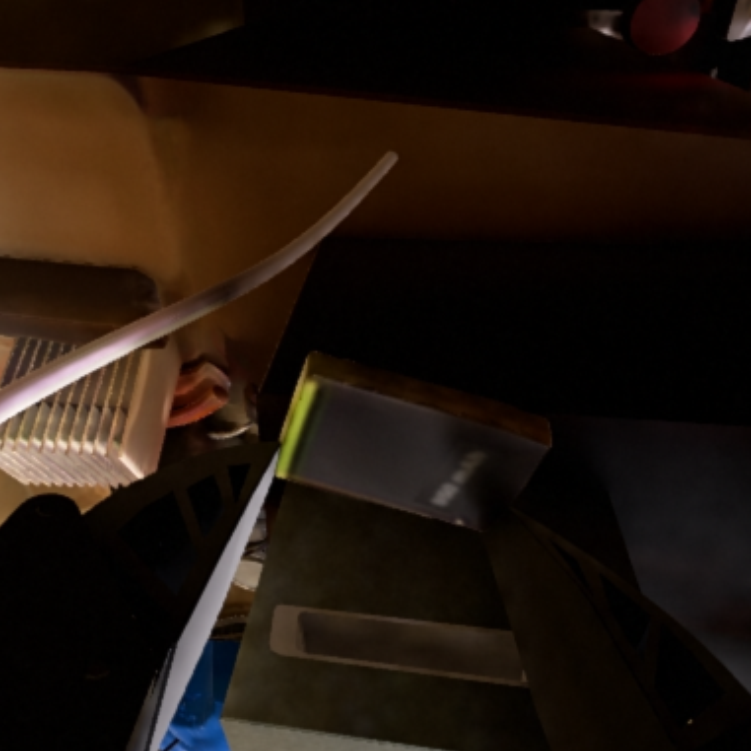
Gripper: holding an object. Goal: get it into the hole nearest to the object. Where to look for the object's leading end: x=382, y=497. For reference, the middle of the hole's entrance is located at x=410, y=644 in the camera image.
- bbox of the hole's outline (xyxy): [290, 610, 538, 683]
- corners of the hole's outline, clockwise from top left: x=299, y=610, x=532, y=638, x=538, y=683, x=290, y=651

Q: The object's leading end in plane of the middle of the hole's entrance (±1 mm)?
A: no
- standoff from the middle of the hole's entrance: 36.7 mm
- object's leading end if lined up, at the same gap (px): x=411, y=555
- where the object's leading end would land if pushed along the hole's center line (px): x=385, y=585

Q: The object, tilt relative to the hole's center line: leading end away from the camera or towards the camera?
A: away

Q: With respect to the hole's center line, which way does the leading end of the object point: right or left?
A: left

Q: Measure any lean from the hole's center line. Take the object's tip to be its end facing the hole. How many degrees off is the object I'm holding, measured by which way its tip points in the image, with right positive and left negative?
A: -15°

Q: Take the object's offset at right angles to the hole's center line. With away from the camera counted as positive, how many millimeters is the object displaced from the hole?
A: 15.8 mm
